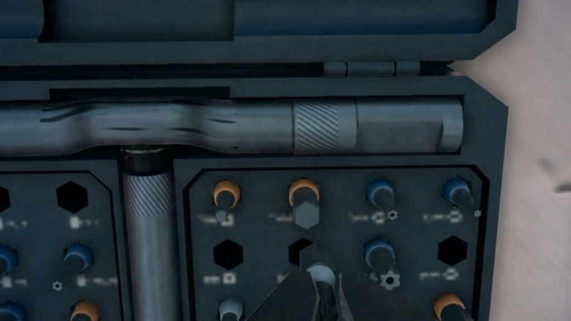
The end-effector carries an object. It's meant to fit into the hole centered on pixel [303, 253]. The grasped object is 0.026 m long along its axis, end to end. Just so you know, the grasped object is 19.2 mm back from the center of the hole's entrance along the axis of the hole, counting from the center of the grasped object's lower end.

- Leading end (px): x=315, y=257
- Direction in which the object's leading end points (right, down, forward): [-0.02, -0.27, 0.96]
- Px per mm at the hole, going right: 4.2
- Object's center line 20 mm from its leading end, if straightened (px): x=323, y=307
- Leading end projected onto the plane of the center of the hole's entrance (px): x=309, y=223

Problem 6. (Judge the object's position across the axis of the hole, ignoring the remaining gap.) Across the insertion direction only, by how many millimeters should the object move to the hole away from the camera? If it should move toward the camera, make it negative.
+7 mm

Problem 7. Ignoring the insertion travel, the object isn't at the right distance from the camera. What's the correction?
Move it farther from the camera.
